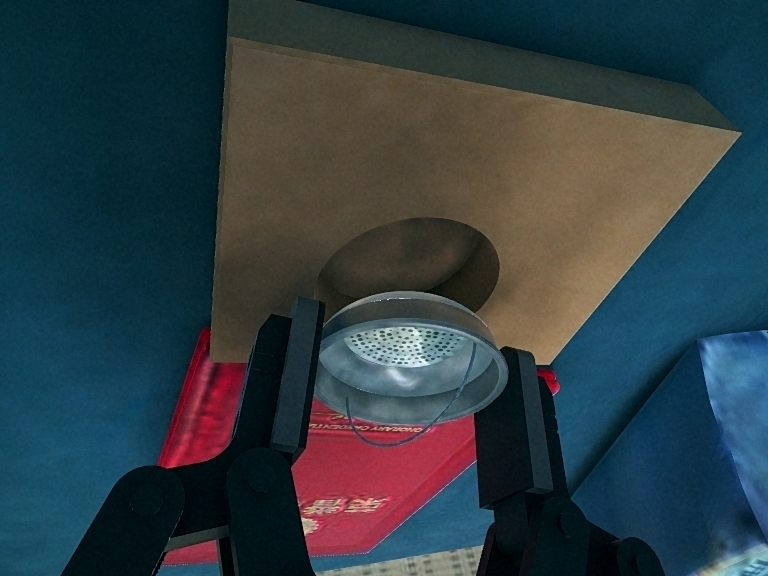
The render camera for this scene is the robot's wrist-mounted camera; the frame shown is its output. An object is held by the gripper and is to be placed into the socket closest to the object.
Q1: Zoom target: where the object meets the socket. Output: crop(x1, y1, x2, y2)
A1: crop(240, 170, 610, 540)
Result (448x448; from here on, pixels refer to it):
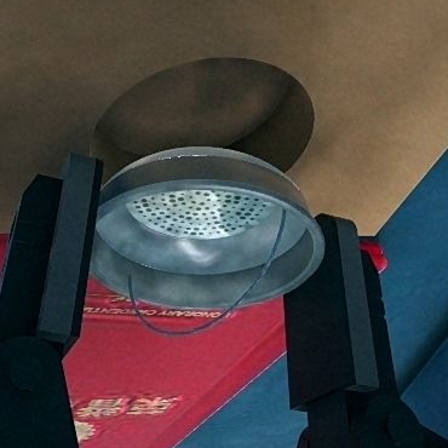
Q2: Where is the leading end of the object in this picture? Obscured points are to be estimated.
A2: (199, 197)
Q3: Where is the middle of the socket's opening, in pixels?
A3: (203, 144)
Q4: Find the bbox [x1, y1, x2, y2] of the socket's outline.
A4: [90, 57, 313, 212]
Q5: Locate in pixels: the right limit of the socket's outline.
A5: (314, 116)
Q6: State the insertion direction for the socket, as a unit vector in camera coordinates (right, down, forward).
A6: [-0.17, -0.74, 0.65]
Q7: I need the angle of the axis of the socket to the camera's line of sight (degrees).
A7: 50°
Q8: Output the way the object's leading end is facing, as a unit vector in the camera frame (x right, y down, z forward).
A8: [0.02, -0.77, 0.64]
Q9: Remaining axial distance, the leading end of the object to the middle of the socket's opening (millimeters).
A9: 10.8 mm
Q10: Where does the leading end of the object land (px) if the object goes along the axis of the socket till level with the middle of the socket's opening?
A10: (190, 160)
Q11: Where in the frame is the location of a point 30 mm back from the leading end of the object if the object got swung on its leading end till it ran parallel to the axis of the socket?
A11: (230, 320)
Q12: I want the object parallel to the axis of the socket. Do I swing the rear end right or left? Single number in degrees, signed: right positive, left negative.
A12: 11
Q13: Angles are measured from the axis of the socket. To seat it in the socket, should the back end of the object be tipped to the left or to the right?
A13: right
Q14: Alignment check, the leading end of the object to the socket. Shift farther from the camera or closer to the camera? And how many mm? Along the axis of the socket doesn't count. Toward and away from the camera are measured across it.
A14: closer, 4.6 mm
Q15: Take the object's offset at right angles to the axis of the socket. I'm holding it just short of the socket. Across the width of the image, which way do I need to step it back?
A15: To the right.
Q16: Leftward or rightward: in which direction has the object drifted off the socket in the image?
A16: Leftward
